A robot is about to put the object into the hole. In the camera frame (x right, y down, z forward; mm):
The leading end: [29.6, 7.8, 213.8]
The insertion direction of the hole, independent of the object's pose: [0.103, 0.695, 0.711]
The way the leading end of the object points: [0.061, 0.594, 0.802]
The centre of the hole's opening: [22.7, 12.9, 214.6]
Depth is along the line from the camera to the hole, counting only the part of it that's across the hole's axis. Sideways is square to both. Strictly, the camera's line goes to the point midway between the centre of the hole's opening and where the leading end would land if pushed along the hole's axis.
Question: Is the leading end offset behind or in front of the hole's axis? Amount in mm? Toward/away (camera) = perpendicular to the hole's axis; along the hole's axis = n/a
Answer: behind, 3.6 mm
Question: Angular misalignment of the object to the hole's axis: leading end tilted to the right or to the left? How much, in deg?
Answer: left, 3°
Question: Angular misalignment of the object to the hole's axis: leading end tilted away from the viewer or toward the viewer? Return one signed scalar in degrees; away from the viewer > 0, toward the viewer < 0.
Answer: 8
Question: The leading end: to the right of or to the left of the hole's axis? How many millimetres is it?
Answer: right, 7.1 mm
